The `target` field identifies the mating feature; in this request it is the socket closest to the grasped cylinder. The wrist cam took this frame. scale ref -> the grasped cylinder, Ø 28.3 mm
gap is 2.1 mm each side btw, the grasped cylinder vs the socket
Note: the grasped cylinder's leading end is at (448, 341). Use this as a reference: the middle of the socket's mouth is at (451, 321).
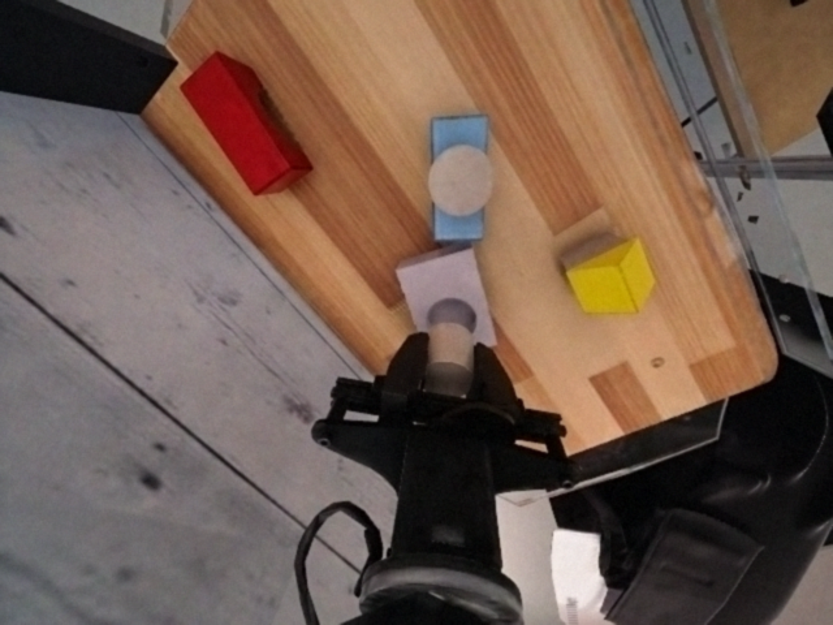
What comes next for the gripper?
Swing the grasped cylinder's rear end 13 degrees to the near side, pivoting on its leading end. Then push it straight in.
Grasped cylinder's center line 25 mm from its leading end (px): (446, 374)
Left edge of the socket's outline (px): (425, 319)
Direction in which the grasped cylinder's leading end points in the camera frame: [0.13, -0.61, 0.78]
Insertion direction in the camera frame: [0.13, -0.41, 0.90]
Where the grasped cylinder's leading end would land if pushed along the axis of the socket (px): (450, 322)
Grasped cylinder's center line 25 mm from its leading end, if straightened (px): (447, 365)
